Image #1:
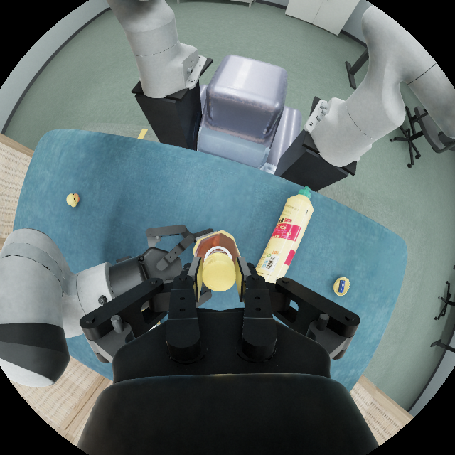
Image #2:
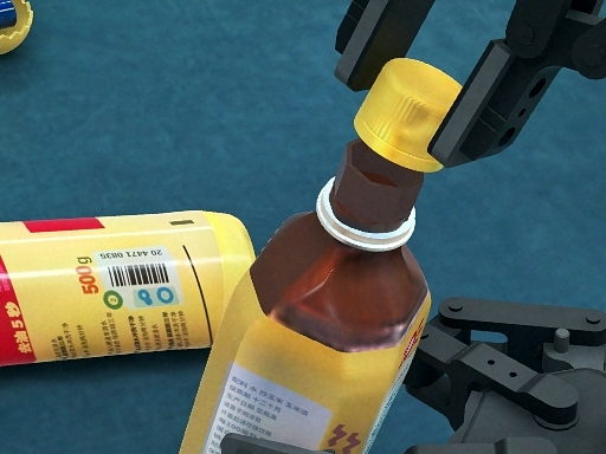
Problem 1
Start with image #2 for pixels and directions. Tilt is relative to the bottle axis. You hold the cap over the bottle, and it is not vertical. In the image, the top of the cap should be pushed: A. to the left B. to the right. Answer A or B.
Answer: A
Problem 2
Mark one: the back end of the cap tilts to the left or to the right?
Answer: right
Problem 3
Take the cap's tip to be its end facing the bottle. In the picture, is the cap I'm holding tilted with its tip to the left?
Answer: Yes
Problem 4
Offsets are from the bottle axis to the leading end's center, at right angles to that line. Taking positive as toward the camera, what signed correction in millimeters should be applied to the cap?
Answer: +2.3 mm
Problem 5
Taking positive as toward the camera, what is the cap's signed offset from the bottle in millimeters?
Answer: -2.3 mm
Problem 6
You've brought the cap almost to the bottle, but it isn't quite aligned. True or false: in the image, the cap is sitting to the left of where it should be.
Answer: False
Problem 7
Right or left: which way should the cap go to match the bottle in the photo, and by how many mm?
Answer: Left, 0.9 mm
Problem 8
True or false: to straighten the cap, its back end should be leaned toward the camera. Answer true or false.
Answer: true
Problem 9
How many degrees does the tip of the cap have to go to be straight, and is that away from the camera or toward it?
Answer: 14°, away from the camera
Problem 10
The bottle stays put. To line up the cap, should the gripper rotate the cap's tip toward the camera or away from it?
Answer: Rotate the tip 14° away from the camera.
